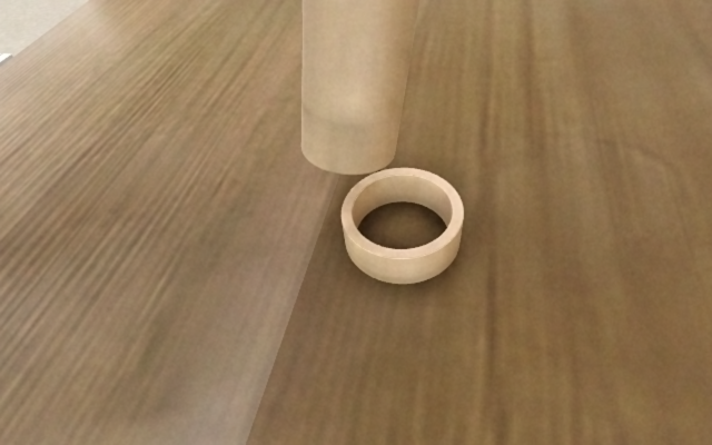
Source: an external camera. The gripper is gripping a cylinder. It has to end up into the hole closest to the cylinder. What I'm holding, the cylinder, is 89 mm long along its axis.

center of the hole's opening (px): (401, 209)
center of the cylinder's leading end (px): (348, 149)
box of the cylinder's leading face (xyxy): [301, 126, 394, 176]
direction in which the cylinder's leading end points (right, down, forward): [-0.07, 0.75, 0.66]
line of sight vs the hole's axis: 42°
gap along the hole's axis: 0.018 m
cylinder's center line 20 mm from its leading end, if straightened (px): (341, 95)
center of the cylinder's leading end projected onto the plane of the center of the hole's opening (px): (353, 190)
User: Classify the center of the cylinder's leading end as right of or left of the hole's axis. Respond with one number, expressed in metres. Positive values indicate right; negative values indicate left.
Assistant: -0.016
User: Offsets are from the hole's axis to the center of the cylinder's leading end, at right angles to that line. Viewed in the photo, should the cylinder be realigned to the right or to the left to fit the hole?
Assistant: Right
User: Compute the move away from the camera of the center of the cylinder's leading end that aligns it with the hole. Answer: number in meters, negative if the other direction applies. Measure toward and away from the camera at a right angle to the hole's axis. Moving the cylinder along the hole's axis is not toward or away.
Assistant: -0.010
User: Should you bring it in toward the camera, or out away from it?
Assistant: In toward the camera
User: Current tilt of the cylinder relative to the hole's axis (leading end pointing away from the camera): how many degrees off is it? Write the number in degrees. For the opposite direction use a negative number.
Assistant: -8
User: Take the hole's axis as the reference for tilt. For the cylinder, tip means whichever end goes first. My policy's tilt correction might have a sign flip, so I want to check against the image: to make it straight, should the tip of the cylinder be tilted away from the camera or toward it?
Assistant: The tip should be tilted away from the camera.
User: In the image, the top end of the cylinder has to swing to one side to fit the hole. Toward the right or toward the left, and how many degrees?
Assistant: Toward the left, 9°
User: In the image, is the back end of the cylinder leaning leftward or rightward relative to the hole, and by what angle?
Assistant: Rightward, 9°
